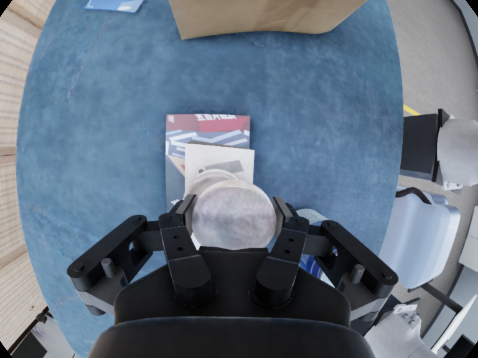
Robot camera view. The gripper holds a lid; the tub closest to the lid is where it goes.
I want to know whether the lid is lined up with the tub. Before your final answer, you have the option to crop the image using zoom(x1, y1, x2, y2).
zoom(140, 130, 310, 300)
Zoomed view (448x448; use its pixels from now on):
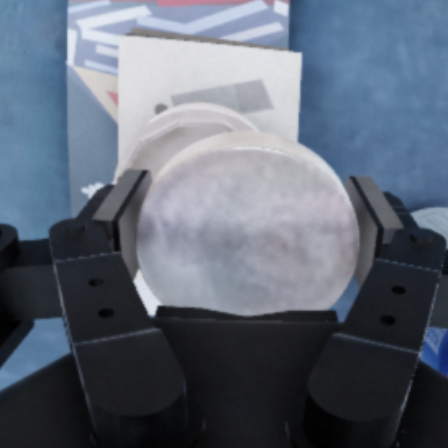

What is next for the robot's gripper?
Swing the lid's tail end 6° to the right and 8° nearer to the camera, pivoting on its leading end. Shift the lid 13.4 mm to the left and 3.8 mm nearer to the camera. Then slide it straight on.

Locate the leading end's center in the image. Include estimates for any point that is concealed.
(247, 230)

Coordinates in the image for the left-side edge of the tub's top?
(114, 211)

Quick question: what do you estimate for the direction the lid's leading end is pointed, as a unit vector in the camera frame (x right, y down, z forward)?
[-0.01, -0.28, 0.96]

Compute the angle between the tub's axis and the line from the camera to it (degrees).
16

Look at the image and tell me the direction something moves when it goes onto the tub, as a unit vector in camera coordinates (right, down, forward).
[-0.10, -0.14, 0.98]

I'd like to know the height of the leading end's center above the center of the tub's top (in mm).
18.5

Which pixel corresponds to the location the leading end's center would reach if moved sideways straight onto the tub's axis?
(197, 222)

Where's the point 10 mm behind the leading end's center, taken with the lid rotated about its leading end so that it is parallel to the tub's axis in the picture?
(250, 243)

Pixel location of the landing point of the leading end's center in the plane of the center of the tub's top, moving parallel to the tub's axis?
(242, 211)
